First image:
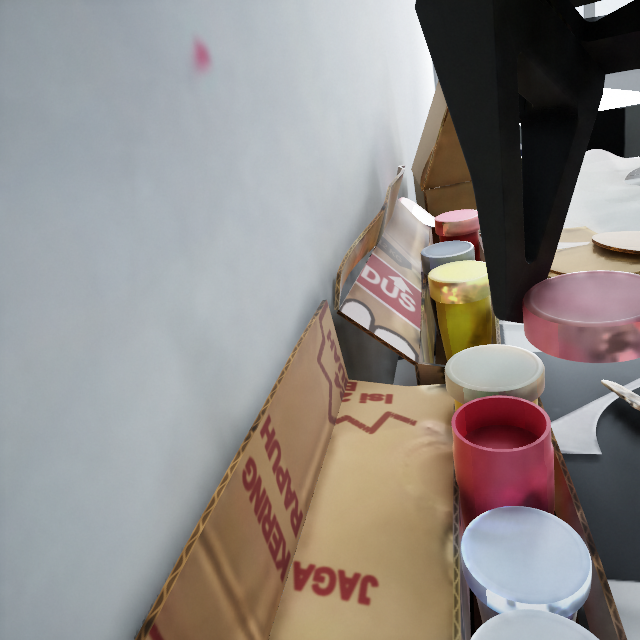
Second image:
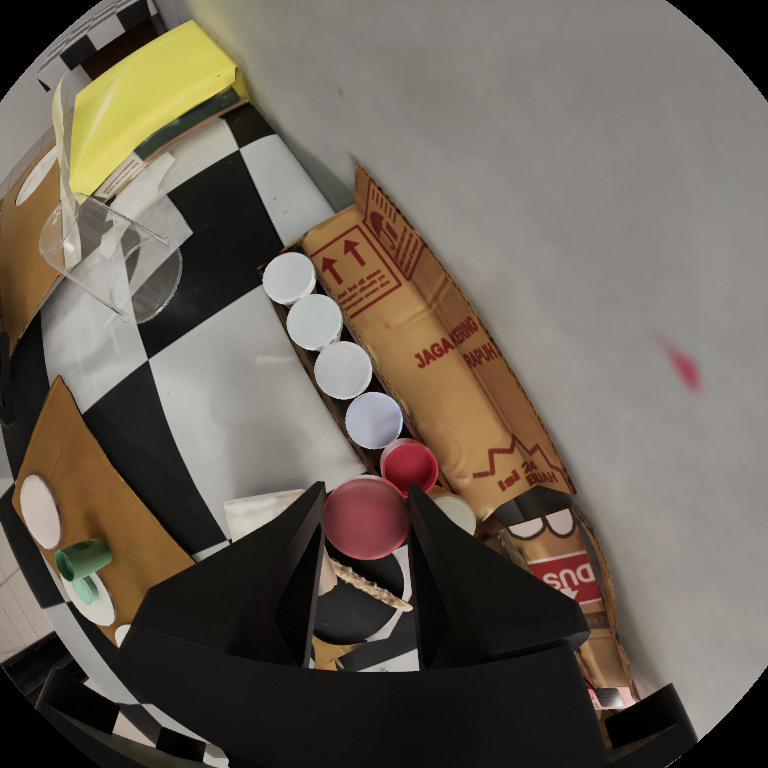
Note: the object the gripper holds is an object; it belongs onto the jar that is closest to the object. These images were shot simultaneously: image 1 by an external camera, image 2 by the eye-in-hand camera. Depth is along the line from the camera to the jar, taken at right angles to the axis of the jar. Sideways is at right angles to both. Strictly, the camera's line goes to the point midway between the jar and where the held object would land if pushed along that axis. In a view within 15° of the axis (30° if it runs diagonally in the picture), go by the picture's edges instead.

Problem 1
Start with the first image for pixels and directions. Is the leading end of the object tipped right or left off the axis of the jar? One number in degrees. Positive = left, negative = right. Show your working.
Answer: Leading end at (593, 329)
10 mm back along its center line: (593, 291)
If it were straight, that would be at (593, 290)
The difference has a component of 0.6 px left
At about 4.95 px/mm, that's 0.6 / 4.95 = 0.1 mm
Its tail end leans asin(0.1 / 10) = 1° that way, so its leading end points right
Answer: -1

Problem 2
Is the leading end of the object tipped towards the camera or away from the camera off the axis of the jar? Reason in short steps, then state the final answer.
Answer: If it were straight, the object would be seen about 63° from end-on
It's seen about 61° from end-on
Its tail end leans 63 - 61 = 2° towards the camera, so its leading end points away from the camera
Answer: away
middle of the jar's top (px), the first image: (499, 421)
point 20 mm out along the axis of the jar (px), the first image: (494, 355)
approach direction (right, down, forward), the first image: [0.20, 0.90, 0.39]
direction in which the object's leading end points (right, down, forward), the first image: [0.22, 0.88, 0.41]
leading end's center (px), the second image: (366, 514)
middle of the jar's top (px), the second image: (410, 471)
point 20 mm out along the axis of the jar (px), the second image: (416, 479)
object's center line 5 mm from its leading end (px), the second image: (366, 518)
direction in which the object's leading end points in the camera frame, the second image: [-0.03, 0.14, 0.99]
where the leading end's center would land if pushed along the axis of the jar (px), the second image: (367, 498)
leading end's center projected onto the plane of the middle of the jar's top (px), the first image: (592, 417)
